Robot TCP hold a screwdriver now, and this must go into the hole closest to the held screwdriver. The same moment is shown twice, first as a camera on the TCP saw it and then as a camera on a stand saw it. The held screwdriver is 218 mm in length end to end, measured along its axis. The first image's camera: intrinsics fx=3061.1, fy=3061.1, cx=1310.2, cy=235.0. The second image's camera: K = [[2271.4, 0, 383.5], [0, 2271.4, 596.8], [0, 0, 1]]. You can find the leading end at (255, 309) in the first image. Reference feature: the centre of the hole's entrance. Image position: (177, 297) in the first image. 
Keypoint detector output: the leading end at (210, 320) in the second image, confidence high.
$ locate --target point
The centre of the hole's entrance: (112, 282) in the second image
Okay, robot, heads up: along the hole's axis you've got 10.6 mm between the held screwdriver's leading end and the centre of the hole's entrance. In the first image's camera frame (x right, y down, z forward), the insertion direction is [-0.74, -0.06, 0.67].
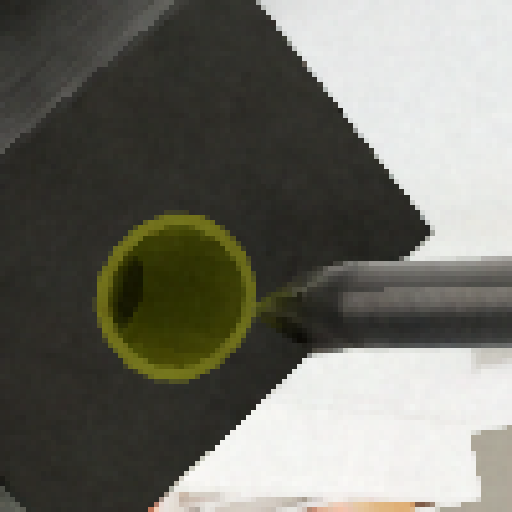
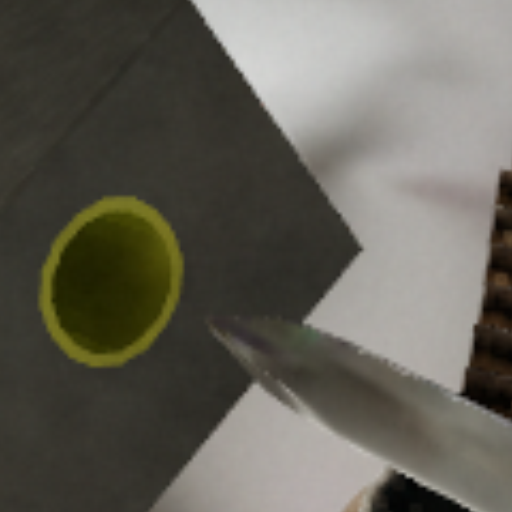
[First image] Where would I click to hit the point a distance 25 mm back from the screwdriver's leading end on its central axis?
(456, 303)
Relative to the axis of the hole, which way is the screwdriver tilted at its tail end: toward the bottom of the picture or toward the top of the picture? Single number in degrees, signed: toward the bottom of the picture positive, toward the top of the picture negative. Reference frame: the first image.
-4.9
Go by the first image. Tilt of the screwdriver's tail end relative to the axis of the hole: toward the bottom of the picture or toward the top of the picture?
up
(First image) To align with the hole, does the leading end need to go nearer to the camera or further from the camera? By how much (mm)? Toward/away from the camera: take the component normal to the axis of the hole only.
0 mm
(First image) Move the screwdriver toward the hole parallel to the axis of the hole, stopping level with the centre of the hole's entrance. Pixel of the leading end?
(177, 298)
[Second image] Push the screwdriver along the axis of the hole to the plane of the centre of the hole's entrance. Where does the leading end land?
(113, 282)
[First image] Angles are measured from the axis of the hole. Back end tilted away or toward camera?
toward
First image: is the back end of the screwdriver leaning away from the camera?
no
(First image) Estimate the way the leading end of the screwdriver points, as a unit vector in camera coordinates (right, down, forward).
[-0.72, 0.03, 0.69]
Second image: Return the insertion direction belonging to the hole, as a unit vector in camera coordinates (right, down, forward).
[-0.66, -0.32, 0.68]
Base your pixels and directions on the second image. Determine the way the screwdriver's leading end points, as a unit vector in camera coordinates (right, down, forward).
[-0.67, -0.40, 0.62]
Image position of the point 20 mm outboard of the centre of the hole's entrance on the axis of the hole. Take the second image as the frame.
(304, 358)
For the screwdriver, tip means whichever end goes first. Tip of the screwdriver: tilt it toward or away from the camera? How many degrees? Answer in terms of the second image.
Away, 3.4°
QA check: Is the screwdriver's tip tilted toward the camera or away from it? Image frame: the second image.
The tip is tilted 3.4° toward the camera.
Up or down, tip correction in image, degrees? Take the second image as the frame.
Down 4.2°
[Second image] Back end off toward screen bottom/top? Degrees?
Toward screen bottom, 4.2°
